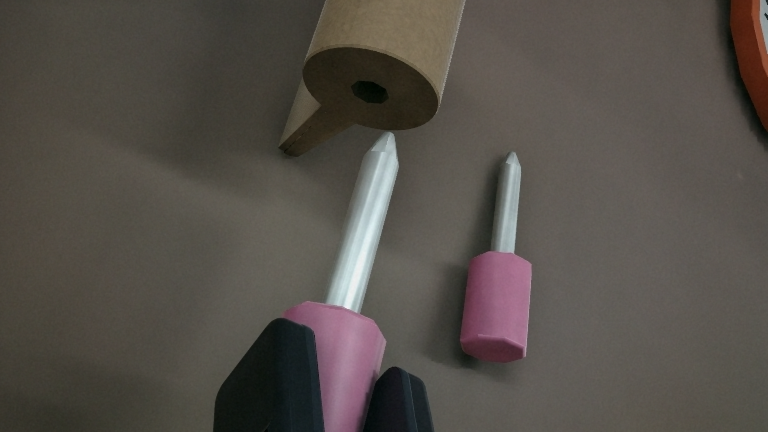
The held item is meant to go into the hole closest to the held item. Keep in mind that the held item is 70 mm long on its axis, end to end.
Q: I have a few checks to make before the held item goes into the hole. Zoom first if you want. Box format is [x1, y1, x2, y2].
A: [270, 60, 520, 310]
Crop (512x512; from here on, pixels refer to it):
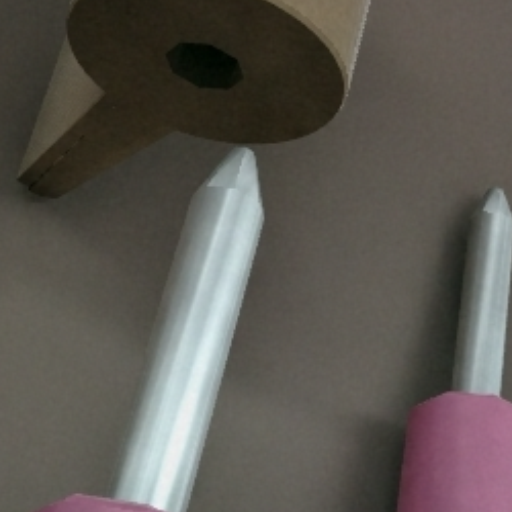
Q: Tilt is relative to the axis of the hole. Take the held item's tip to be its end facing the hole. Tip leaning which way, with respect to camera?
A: Away from the camera.
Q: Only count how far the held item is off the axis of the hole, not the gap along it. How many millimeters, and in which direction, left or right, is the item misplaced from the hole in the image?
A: 6.3 mm, right
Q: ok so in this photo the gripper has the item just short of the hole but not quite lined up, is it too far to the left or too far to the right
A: too far to the right
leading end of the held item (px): (243, 151)
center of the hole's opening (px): (204, 66)
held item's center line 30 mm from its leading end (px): (170, 411)
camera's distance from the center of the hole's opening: 14.6 cm
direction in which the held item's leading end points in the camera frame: [0.23, -0.86, 0.46]
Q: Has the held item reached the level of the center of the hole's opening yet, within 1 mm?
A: no
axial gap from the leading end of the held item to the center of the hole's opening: 8.4 mm
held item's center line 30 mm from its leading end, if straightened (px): (169, 421)
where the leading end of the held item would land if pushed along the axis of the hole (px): (262, 84)
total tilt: 5°
